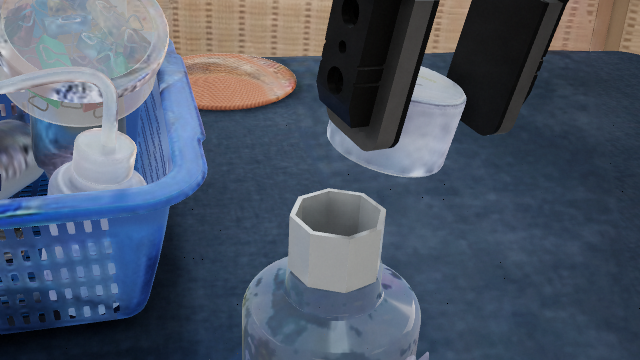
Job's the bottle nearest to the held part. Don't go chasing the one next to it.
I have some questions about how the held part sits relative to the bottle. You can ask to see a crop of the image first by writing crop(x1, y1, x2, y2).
crop(260, 30, 520, 290)
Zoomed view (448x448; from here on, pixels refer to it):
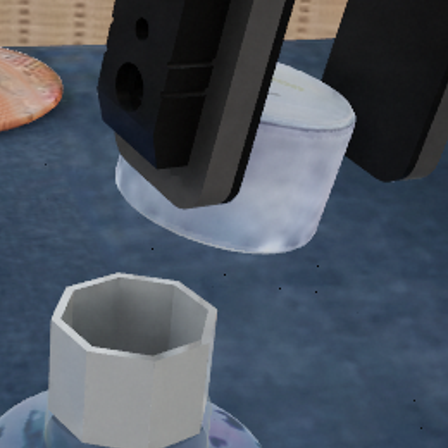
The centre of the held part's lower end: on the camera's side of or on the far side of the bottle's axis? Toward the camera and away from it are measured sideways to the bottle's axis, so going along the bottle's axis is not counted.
far side
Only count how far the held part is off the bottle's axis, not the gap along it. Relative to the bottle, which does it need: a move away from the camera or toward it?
toward
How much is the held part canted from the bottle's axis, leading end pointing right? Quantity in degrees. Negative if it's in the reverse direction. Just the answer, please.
-10.8
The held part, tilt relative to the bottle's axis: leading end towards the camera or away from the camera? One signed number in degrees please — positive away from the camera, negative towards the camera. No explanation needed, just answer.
-3.0
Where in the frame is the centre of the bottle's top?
(136, 313)
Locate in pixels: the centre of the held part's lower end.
(213, 206)
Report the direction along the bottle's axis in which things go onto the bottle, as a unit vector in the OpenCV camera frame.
[-0.05, 0.87, 0.49]
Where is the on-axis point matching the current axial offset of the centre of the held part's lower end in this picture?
(143, 218)
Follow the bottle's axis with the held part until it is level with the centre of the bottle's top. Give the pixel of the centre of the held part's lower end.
(203, 299)
